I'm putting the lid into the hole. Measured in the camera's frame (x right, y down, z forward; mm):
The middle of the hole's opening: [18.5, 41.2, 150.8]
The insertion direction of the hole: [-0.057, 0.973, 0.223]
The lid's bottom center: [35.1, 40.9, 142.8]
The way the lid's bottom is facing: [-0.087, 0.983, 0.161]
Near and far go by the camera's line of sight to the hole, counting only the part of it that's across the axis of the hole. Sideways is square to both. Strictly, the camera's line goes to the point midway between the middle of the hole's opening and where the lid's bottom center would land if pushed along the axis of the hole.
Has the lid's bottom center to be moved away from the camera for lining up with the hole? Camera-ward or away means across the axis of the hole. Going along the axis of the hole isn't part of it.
Yes
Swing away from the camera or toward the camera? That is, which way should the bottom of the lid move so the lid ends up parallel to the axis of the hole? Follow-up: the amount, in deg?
Away, 4°
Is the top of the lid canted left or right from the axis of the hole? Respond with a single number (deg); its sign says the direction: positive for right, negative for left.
1
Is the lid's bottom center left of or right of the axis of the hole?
Right
